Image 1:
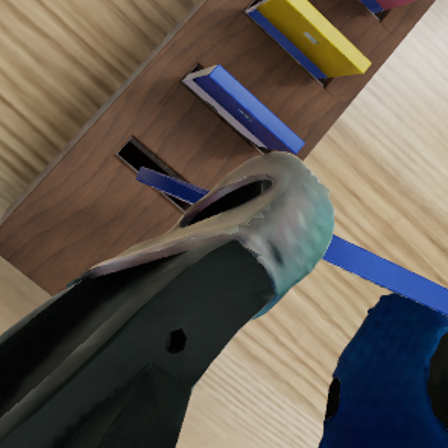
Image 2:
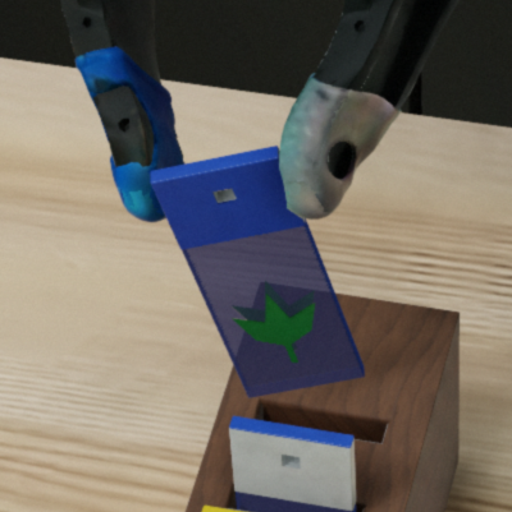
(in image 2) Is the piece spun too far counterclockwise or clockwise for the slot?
Counterclockwise

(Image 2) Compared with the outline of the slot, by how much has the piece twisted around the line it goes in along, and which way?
Anticlockwise, 16°.

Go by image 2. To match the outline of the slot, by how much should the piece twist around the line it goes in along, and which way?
Clockwise, 16°.

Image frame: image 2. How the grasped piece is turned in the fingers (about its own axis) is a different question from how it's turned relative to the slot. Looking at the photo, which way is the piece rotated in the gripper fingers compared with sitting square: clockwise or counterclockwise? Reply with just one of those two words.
counterclockwise

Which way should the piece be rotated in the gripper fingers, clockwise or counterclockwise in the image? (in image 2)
Clockwise

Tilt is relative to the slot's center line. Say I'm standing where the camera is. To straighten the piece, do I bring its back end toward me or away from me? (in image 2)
Away

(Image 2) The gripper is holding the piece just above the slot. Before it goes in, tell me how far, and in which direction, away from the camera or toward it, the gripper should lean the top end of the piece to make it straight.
3 degrees, away from the camera

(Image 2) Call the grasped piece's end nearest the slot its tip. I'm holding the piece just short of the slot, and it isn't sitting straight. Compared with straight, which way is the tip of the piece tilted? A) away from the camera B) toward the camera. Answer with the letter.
A

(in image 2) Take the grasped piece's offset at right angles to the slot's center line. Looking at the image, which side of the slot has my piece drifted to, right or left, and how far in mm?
Left, 3 mm

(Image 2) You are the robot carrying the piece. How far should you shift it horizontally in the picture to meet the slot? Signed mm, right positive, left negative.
+3 mm

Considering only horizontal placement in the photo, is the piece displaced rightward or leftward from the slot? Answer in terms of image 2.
It's displaced leftward.

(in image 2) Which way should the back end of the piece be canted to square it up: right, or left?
It should be canted right.

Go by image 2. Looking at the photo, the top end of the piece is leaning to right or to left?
left
